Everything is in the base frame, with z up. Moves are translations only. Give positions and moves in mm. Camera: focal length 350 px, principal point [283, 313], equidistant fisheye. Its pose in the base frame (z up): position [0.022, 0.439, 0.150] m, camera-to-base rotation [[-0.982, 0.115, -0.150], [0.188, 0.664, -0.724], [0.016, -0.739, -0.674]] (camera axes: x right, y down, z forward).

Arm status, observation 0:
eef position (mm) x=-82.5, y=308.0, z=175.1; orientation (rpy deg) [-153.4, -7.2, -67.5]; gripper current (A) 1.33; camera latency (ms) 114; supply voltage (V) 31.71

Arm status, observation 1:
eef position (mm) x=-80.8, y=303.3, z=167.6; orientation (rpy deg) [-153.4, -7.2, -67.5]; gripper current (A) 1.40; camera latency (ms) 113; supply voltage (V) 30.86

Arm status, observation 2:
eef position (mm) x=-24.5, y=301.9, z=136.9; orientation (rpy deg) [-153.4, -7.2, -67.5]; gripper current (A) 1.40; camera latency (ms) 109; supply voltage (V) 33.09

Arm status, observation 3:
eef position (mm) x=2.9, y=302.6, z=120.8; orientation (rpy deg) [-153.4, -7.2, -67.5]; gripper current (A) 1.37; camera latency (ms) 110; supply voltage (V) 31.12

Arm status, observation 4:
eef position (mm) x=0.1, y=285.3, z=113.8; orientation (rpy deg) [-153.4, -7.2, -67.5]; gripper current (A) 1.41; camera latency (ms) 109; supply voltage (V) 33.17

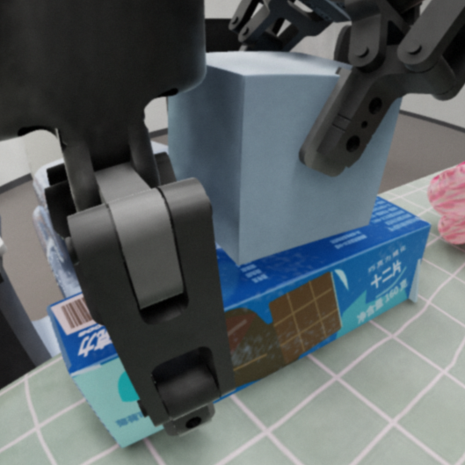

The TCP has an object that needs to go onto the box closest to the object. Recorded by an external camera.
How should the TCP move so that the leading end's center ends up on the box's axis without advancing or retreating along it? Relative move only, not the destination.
x=2.5, y=18.5, z=0.0
